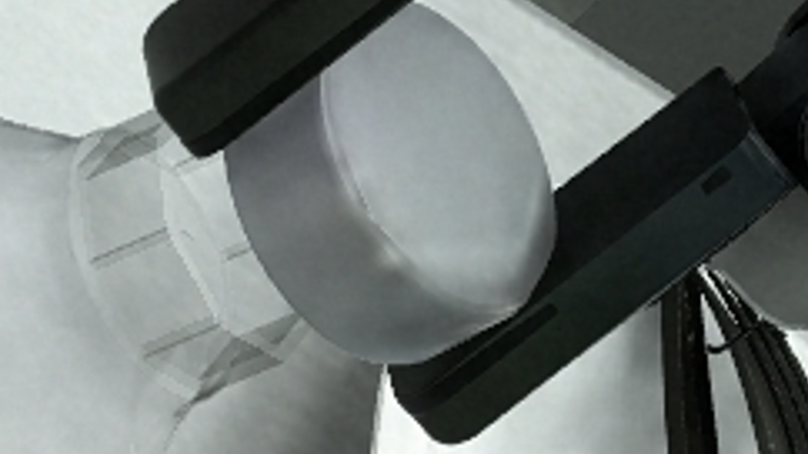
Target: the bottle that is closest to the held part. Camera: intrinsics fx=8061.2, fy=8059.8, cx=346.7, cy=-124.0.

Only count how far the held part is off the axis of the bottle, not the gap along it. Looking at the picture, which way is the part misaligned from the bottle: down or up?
Down
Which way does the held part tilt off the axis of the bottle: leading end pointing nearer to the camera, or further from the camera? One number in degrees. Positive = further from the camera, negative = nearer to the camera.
8
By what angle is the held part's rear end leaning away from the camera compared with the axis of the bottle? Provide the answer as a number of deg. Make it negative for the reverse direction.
-8
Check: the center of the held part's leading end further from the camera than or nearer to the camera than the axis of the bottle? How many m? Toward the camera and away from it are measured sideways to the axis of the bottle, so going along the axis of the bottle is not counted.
0.0040 m further
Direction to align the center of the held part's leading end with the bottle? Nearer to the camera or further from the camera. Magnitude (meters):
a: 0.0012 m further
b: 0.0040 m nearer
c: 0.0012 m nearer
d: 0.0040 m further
b
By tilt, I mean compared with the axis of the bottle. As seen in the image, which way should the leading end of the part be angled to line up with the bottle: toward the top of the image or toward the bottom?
top
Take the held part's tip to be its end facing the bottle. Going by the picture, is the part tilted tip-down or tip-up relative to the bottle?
tip-down
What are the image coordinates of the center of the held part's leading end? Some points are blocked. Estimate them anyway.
(339, 207)
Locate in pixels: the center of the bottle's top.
(238, 226)
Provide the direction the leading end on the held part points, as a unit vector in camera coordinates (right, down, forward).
[-0.72, 0.41, 0.56]
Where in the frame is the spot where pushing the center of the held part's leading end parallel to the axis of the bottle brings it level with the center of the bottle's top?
(266, 238)
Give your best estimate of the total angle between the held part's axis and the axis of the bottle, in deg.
9
